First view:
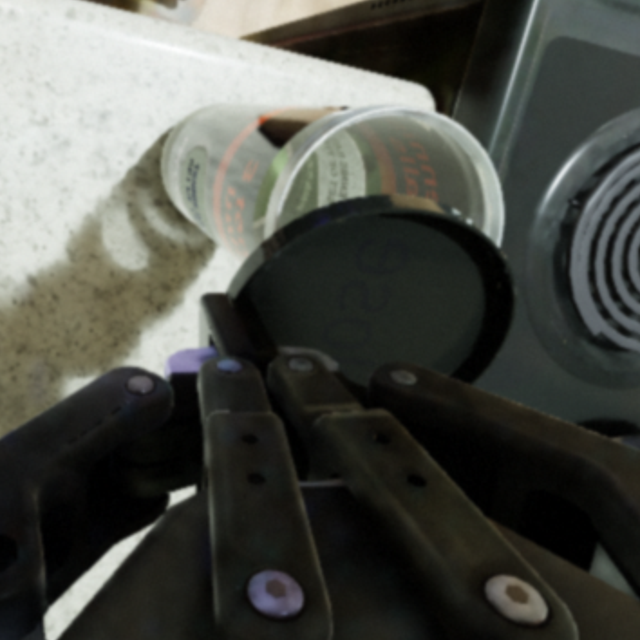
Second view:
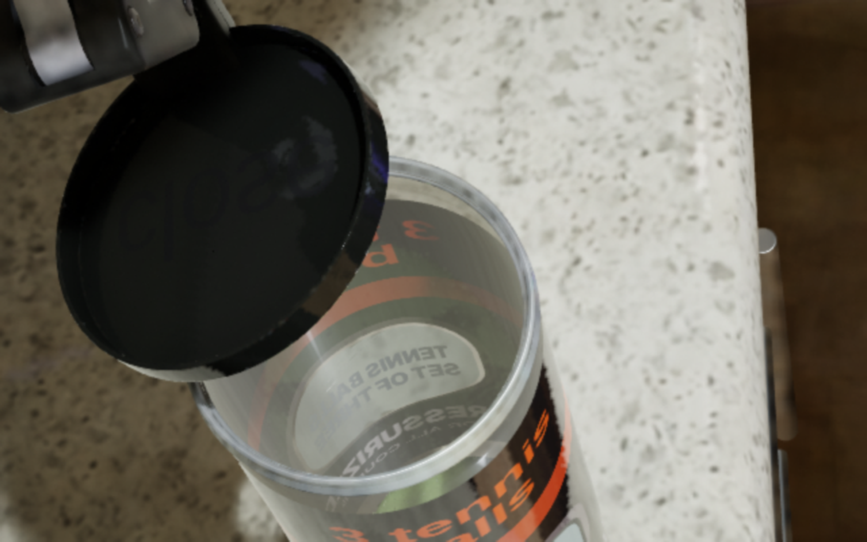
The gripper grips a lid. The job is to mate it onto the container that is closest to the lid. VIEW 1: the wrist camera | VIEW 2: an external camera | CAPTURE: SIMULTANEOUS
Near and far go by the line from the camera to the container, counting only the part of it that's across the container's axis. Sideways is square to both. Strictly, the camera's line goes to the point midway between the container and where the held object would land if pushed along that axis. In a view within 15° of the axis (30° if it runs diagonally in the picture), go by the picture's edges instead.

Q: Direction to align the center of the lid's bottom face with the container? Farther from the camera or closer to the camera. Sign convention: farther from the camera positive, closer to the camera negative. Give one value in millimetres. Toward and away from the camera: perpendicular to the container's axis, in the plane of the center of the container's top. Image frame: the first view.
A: 9.2

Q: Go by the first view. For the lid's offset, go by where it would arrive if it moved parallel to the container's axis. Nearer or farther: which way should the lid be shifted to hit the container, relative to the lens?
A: Farther

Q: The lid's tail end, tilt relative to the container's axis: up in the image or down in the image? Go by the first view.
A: down

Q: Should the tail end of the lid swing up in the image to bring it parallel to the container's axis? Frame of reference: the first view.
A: yes

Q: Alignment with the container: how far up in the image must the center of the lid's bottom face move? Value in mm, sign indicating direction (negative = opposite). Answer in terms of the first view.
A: 25.9

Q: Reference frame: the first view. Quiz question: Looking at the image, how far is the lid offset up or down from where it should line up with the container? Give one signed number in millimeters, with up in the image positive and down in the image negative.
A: -25.9 mm
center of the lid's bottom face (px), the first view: (357, 316)
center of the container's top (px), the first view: (391, 232)
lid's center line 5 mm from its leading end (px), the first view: (363, 328)
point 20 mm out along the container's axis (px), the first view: (430, 247)
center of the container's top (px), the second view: (354, 313)
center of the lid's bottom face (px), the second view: (229, 208)
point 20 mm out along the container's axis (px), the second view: (336, 273)
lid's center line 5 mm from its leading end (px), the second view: (216, 198)
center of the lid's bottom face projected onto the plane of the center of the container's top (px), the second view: (252, 251)
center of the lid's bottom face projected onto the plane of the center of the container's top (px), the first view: (324, 293)

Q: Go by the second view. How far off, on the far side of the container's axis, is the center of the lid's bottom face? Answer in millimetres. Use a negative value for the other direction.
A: 24.0

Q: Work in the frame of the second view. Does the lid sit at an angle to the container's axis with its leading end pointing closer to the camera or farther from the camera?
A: closer

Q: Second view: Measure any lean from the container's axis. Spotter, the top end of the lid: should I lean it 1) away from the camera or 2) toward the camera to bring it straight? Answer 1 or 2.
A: 2
